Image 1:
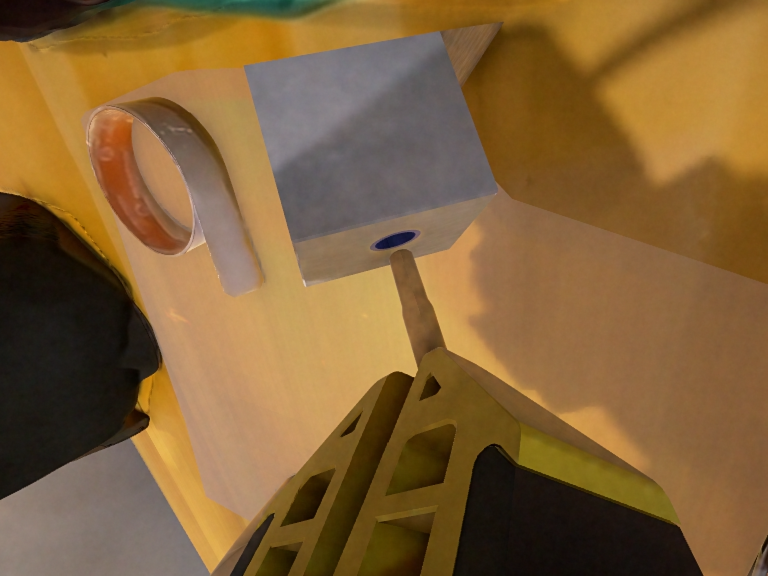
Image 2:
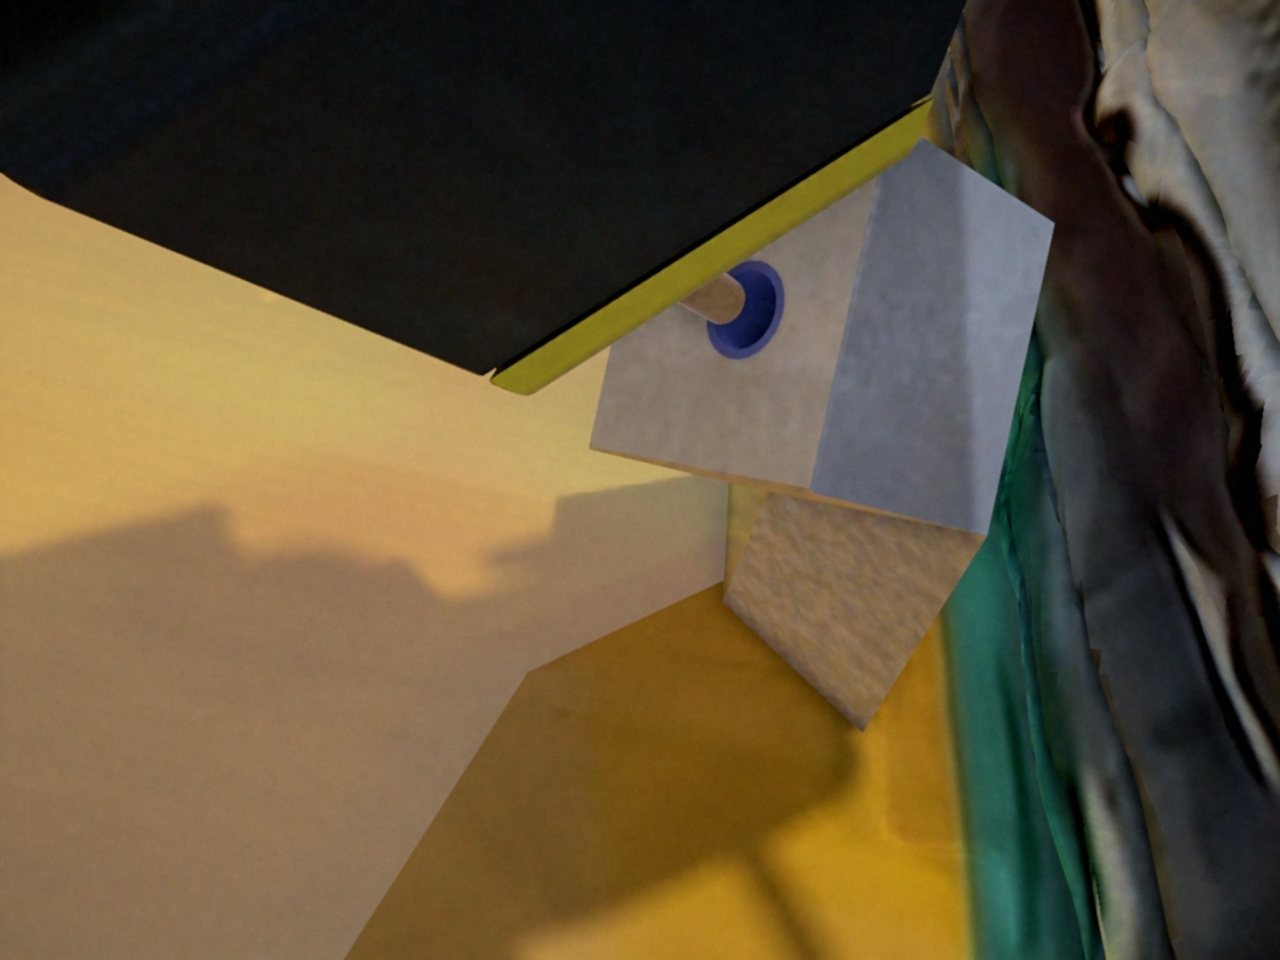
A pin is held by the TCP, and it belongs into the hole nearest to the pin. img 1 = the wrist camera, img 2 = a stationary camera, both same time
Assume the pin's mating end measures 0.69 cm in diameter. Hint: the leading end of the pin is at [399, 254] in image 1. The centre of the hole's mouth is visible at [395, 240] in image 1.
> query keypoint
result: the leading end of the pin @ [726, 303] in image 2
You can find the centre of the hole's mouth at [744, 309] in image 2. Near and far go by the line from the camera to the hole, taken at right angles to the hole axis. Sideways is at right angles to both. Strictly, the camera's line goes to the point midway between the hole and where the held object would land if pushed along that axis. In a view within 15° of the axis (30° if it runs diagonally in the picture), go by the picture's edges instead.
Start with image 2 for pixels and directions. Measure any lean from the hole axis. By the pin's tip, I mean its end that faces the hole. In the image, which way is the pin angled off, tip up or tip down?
Tip down
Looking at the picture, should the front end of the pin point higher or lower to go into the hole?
higher
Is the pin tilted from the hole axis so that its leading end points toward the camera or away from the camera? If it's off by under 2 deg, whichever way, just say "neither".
Away
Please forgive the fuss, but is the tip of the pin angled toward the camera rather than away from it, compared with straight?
No
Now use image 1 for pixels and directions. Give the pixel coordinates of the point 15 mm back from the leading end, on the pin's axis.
[418, 313]
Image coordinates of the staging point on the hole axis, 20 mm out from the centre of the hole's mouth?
[421, 324]
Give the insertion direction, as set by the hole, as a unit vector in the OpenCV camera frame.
[-0.29, -0.94, 0.18]
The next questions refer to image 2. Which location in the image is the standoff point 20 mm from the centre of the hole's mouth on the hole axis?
[626, 263]
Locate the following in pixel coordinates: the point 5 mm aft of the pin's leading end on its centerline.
[706, 290]
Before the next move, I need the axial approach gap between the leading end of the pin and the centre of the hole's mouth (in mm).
3.4 mm
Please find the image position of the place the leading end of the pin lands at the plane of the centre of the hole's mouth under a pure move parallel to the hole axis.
[744, 310]
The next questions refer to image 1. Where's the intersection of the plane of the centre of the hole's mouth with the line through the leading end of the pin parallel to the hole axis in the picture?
[395, 240]
